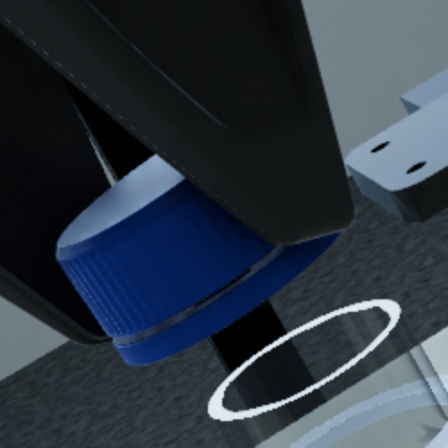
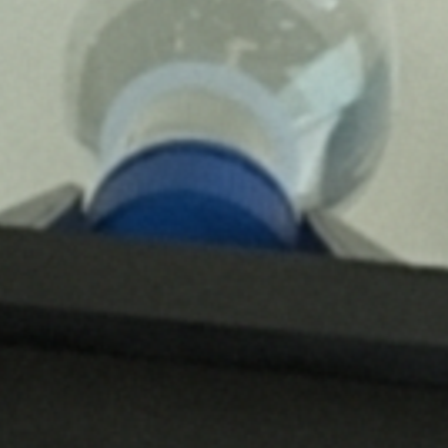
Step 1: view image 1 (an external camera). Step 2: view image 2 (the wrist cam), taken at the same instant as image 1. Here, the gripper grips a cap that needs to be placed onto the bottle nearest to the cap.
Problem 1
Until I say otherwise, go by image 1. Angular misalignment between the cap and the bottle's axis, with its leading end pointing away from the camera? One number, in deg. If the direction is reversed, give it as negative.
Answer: -3
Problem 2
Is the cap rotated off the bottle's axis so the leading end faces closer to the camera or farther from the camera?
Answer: Closer
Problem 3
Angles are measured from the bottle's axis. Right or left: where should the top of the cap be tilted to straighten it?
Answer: right
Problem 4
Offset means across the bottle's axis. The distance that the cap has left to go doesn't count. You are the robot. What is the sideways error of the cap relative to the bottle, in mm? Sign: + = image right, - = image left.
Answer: -1.9 mm
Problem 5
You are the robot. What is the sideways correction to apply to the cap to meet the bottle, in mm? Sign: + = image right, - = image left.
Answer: +1.9 mm
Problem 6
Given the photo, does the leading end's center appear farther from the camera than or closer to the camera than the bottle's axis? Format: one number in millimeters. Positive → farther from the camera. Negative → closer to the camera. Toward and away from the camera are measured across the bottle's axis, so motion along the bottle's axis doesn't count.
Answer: 2.2
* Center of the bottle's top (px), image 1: [303, 359]
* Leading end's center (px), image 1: [240, 284]
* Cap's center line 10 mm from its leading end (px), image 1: [188, 210]
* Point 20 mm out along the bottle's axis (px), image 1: [214, 204]
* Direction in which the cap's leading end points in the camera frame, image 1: [0.57, 0.80, 0.19]
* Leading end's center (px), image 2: [191, 240]
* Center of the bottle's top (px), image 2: [184, 197]
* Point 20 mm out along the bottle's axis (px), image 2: [157, 273]
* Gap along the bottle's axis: 10.2 mm
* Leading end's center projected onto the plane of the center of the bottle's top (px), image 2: [203, 203]
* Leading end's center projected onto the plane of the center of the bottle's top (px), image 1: [285, 362]
